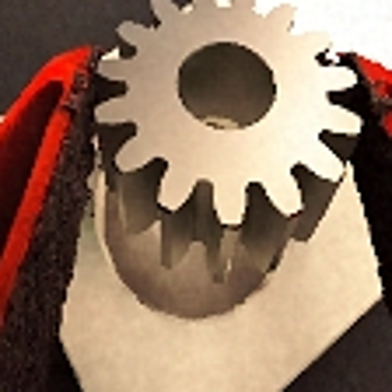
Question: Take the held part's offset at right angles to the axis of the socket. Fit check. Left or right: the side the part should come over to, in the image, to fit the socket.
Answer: Left

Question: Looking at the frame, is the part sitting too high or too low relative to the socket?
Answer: Too high

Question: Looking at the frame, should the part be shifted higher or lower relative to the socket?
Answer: Lower

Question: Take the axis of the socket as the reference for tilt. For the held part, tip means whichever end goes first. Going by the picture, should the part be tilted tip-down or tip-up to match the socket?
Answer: tip-up

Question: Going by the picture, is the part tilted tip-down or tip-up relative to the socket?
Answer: tip-down

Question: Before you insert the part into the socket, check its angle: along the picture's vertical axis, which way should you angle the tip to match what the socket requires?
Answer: Up
